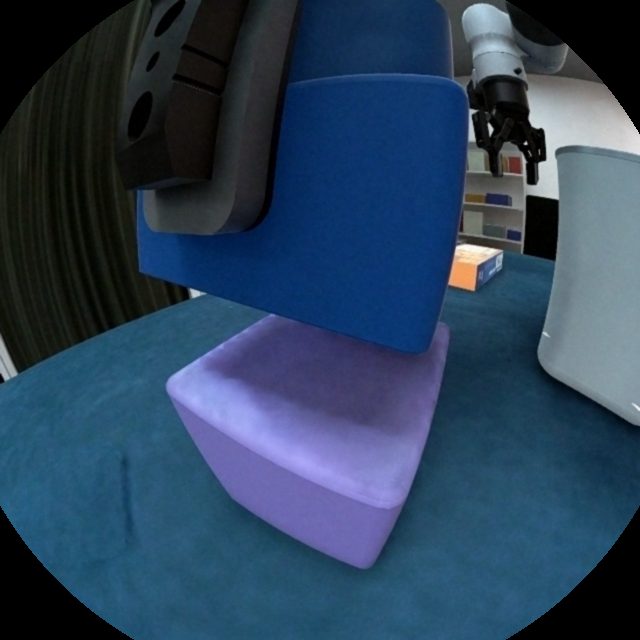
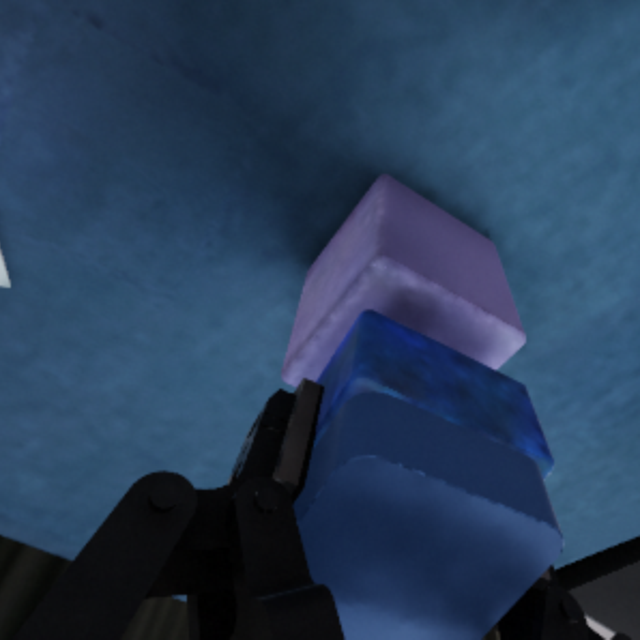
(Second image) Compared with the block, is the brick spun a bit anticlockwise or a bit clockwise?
anticlockwise
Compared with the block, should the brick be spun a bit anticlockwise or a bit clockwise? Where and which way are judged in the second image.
clockwise
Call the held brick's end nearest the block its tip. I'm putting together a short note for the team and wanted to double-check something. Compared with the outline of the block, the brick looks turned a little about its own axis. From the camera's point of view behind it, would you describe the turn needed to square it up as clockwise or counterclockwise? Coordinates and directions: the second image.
Clockwise
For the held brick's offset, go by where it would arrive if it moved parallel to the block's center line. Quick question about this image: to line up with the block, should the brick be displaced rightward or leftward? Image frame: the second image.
It should be displaced rightward.
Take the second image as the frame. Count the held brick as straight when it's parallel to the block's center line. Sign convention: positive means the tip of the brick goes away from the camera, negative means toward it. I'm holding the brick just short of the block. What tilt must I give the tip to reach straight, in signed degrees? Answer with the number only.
-10
